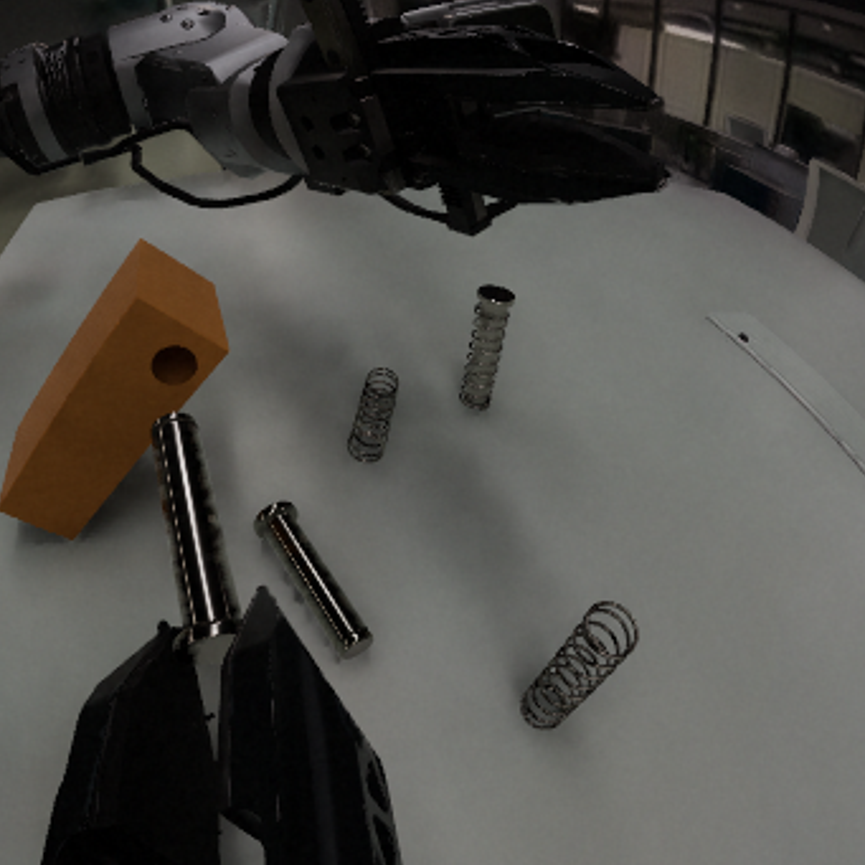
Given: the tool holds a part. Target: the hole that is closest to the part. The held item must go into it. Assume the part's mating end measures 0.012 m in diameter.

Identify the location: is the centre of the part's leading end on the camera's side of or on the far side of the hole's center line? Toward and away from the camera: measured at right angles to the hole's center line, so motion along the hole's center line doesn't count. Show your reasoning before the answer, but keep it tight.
Leading end at (174, 427), hole at (174, 365)
Gap along the axis ≈ 31.9 mm
Pushed straight in, it lands at (169, 360)
Its miss has a component of 5.6 px towards the camera
Scale that way ≈ 2.85 px/mm
Offset = 5.6 / 2.85 = 2.0 mm
Answer: camera's side
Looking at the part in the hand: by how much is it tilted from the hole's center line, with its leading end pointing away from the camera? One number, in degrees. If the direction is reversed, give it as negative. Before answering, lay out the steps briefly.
If it were straight, the part would be seen about 39° from end-on
It's seen about 48° from end-on
Its tail end leans 48 - 39 = 9° away from the camera, so its leading end points towards the camera
Answer: -9
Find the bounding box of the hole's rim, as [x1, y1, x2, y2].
[151, 345, 197, 384]
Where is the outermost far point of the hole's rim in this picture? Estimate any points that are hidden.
(175, 384)
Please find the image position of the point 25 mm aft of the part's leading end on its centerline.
(189, 510)
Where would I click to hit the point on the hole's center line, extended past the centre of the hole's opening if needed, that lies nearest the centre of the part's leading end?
(179, 433)
